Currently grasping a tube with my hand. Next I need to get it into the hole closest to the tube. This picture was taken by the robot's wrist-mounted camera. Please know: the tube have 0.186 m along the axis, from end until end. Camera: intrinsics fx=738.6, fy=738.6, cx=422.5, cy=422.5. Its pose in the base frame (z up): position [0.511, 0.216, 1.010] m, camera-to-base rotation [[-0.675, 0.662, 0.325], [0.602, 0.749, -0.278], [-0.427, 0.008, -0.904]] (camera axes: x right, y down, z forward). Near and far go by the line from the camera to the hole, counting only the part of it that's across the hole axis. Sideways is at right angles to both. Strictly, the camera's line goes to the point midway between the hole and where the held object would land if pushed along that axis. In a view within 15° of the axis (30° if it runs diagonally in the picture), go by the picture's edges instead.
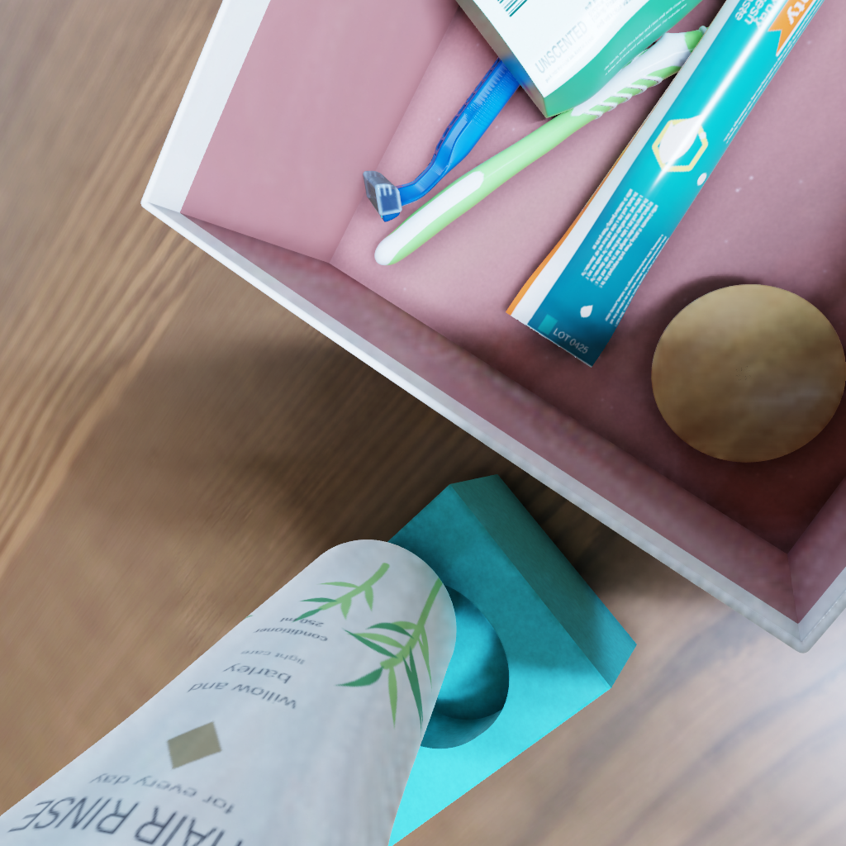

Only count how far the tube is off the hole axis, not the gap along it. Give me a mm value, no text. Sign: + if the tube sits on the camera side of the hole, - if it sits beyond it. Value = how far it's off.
-1.4

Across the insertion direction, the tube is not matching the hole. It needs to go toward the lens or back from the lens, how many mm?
Toward the lens, 1.4 mm.

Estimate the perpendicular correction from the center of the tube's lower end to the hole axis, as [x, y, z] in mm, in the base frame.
[1.1, 18.3, 0.0]

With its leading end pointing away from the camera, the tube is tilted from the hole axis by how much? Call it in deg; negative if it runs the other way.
+4

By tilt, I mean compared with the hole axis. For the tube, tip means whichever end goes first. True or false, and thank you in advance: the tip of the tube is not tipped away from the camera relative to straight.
False

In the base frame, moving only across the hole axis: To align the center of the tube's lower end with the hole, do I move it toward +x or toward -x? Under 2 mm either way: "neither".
neither

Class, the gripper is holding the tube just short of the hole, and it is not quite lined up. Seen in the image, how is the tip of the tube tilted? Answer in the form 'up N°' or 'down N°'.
up 12°

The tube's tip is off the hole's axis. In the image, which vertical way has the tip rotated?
Up

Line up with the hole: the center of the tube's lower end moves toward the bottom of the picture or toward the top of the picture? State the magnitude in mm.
18.3 mm down

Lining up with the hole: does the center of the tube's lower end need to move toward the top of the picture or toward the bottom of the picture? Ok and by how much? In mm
18.3 mm down

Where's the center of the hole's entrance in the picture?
(424,663)

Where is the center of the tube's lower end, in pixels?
(375,618)

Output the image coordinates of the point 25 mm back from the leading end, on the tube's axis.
(345,657)

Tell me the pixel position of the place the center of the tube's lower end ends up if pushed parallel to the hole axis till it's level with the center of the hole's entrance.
(391,610)

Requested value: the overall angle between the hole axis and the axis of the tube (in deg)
13
